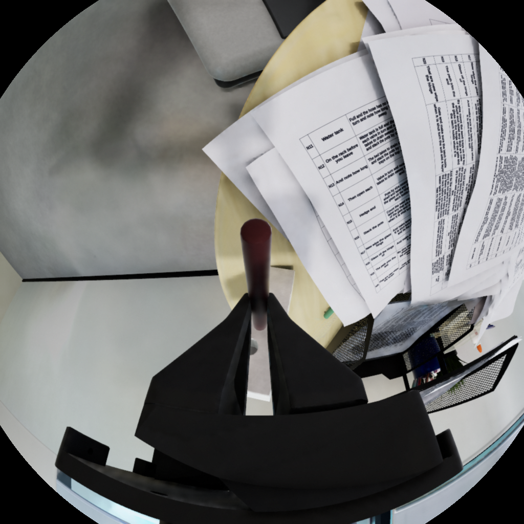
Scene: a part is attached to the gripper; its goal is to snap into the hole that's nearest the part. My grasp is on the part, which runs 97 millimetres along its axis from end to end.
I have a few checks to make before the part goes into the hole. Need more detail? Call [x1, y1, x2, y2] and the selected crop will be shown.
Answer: [200, 280, 300, 380]
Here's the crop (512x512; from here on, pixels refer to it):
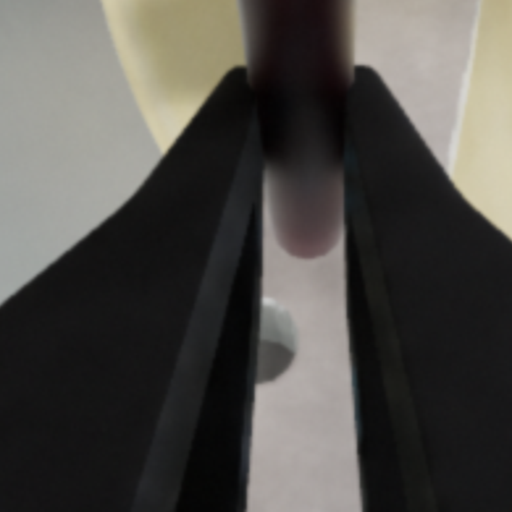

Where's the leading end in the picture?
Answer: (308, 222)

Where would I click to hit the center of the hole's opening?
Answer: (254, 339)

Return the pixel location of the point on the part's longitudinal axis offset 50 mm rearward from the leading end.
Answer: (300, 66)

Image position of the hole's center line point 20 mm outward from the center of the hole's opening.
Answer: (241, 286)

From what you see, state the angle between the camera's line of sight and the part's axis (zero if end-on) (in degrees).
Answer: 18°

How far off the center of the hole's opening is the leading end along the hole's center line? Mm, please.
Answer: 16.4 mm

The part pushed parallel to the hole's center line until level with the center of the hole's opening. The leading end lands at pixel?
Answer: (312, 270)

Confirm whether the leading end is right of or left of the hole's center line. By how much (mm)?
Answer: right, 10.2 mm

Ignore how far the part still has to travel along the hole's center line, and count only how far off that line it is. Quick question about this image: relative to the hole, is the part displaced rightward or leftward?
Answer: It's displaced rightward.

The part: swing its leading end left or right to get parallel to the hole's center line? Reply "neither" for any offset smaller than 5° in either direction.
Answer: neither

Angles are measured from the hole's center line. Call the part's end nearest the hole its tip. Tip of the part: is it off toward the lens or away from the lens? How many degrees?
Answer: Away from the lens, 9°

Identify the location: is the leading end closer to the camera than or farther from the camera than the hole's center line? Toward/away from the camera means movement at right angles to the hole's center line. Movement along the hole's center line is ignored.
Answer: farther

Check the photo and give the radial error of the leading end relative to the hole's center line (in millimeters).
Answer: 14.3 mm
